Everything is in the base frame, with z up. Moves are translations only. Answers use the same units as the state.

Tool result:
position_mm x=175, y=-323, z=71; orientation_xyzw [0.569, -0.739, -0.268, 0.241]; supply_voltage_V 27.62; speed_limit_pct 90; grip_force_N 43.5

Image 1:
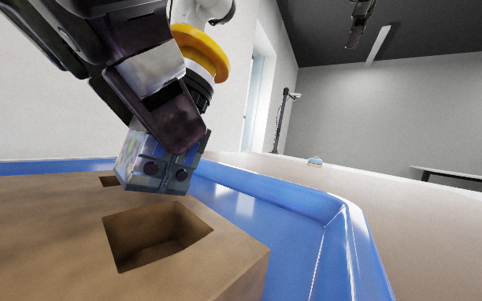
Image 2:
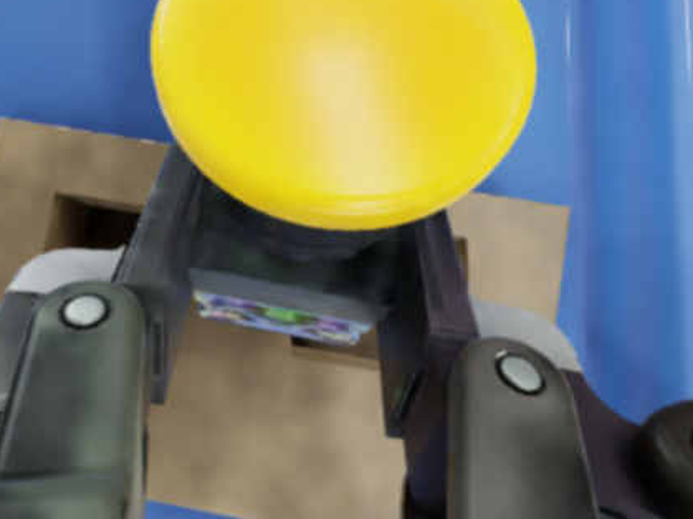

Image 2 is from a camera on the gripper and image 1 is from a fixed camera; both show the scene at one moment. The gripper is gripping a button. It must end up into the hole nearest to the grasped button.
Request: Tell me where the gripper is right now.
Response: x=175, y=-323, z=71

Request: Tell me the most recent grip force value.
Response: 43.5 N

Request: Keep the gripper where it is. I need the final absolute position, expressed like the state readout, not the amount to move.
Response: x=175, y=-323, z=71

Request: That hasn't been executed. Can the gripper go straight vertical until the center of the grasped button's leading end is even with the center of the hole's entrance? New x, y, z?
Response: x=175, y=-323, z=60
